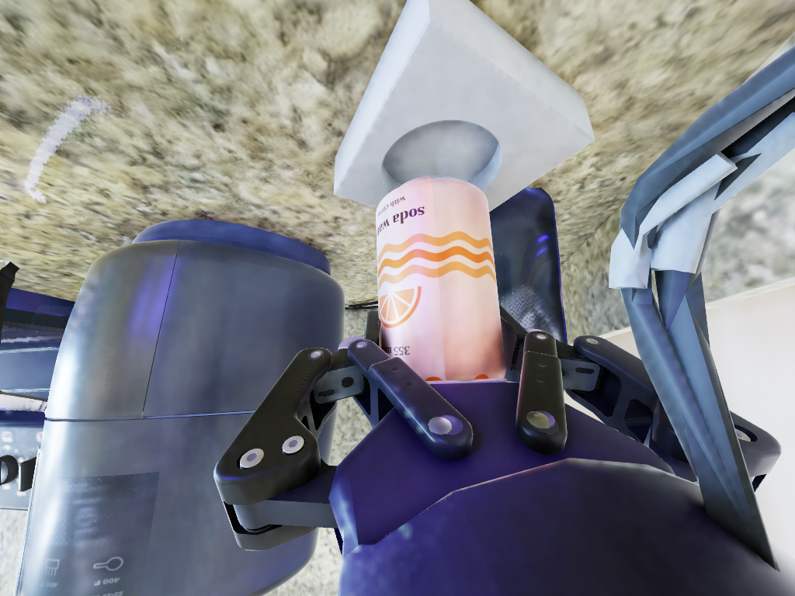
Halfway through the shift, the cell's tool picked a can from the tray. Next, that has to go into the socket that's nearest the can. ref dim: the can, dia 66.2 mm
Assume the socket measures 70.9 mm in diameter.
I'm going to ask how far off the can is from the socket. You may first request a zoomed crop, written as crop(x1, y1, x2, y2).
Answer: crop(260, 100, 650, 490)
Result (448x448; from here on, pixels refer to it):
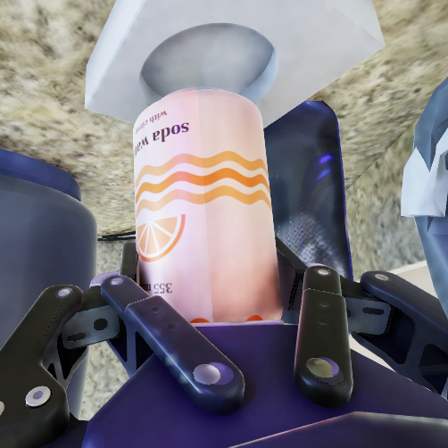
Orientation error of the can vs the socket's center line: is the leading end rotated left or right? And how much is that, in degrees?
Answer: 0.5° right
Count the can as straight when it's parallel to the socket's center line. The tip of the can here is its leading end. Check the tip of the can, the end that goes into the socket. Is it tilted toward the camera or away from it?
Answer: Toward the camera
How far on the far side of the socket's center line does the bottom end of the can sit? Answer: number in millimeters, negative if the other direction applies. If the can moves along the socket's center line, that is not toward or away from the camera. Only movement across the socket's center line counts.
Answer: +5
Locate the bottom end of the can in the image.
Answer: (194, 112)
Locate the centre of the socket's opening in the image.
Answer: (206, 83)
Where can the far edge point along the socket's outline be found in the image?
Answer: (208, 123)
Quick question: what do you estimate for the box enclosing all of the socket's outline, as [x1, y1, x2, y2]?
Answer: [138, 22, 277, 124]
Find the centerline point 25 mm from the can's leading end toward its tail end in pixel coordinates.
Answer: (197, 156)
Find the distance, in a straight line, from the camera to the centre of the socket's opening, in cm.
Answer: 18.7 cm
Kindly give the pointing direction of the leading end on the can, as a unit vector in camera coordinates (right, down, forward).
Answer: [-0.04, -0.98, 0.18]
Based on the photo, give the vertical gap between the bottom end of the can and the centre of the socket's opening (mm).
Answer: 13
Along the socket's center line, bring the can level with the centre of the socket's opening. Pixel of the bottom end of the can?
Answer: (193, 92)
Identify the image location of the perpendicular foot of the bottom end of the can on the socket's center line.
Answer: (208, 103)
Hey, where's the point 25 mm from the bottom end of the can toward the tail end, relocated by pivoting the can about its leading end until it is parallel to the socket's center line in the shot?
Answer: (197, 154)
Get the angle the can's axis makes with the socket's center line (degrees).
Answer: 6.8
